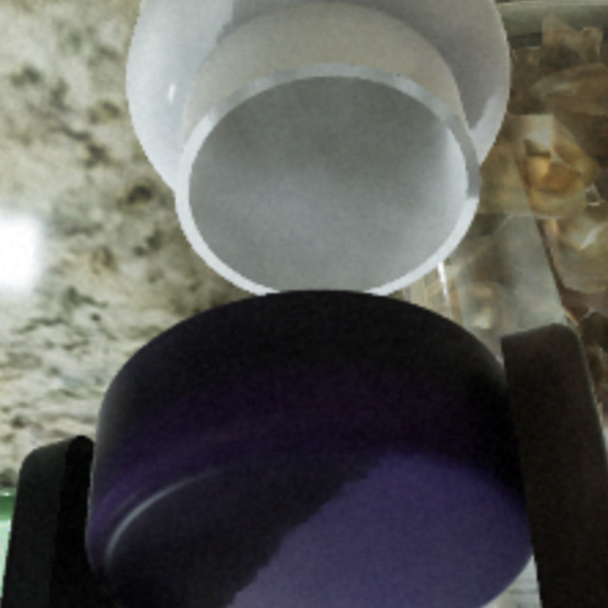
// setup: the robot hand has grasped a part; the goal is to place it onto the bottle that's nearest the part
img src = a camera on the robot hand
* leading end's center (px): (307, 437)
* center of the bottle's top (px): (328, 196)
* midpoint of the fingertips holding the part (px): (310, 434)
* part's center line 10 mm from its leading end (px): (314, 527)
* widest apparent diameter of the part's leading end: 416 px
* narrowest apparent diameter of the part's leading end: 256 px
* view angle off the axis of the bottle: 37 deg
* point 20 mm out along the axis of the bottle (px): (338, 324)
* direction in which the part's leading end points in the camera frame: [-0.09, -0.81, 0.59]
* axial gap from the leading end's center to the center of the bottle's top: 27.8 mm
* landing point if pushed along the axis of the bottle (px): (299, 247)
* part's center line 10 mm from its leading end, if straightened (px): (311, 527)

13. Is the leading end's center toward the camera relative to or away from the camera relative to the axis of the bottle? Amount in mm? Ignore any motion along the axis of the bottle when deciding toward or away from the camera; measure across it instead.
7.2 mm away

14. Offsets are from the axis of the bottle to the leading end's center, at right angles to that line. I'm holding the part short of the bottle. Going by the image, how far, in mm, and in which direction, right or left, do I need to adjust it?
3.6 mm, right

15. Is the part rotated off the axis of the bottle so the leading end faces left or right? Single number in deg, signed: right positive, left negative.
-1

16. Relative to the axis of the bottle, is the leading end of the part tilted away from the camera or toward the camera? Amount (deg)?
0 deg
